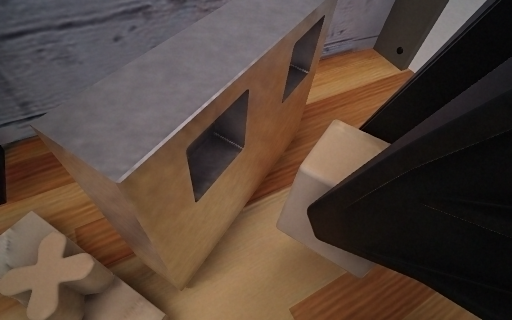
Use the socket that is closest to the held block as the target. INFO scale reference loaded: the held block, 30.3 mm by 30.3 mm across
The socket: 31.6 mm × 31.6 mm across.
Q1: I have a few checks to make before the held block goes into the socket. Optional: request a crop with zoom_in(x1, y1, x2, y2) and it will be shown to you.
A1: zoom_in(80, 0, 370, 290)
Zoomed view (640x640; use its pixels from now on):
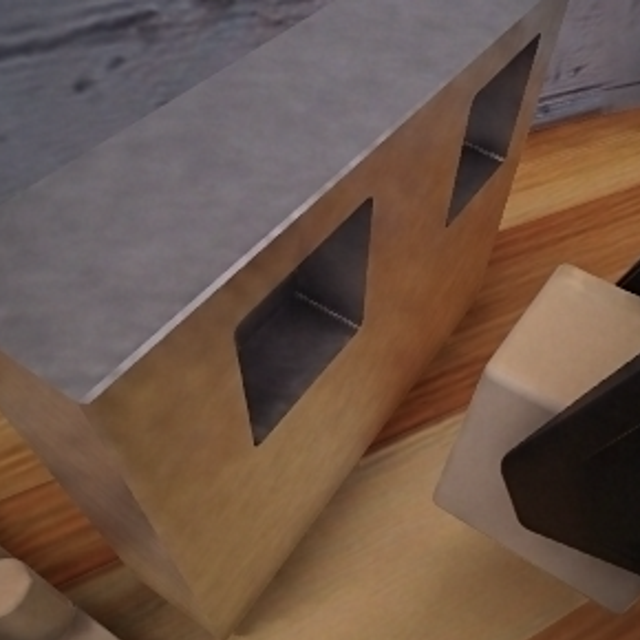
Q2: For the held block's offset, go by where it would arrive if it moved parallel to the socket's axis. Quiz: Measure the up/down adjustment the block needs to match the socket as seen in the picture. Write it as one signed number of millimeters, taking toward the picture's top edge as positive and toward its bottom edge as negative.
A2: -6.2 mm
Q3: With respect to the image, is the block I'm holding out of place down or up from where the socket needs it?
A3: up
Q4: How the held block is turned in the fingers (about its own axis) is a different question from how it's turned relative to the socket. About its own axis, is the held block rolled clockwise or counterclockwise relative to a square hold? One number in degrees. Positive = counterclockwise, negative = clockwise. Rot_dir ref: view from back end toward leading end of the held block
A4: -6
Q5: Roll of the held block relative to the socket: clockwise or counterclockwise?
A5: clockwise
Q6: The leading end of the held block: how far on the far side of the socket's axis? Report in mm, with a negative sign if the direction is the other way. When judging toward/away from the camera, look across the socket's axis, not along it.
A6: +5.1
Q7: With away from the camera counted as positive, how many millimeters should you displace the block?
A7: -5.1 mm
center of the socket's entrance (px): [312, 326]
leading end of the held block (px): [494, 380]
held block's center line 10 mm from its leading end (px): [555, 412]
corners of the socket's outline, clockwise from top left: [232, 328], [374, 191], [362, 325], [255, 450]
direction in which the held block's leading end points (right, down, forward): [-0.85, -0.46, 0.26]
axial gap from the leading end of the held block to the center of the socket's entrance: 27.9 mm
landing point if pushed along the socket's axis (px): [341, 297]
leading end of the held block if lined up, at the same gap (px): [471, 416]
